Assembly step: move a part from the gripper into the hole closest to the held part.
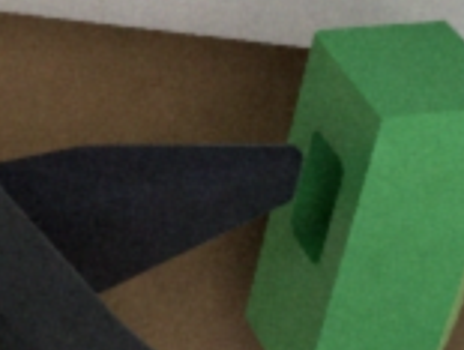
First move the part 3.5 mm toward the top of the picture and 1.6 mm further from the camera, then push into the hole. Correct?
Not yet. That move goes the wrong way. Swing the part's rear end 7° toward the top of the picture and 4° nearer to the camera, pivoting on its leading end. Twist it 9° anticlockwise, as seen from its rear end. Move the part 3.5 mm toward the bottom of the picture and 1.6 mm further from the camera. Then slide it straight in.
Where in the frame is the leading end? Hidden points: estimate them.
[298, 171]
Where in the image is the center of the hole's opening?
[316, 198]
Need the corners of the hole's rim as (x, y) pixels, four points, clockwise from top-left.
[315, 125], [345, 167], [317, 271], [288, 227]
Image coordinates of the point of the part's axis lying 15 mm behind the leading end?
[182, 199]
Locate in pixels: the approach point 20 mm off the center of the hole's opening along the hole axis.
[162, 215]
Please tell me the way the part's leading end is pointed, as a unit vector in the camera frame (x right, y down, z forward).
[0.95, -0.21, 0.25]
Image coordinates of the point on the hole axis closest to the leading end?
[295, 200]
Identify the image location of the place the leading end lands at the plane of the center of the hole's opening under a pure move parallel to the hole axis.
[318, 168]
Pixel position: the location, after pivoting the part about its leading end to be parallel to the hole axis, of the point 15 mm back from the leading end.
[182, 183]
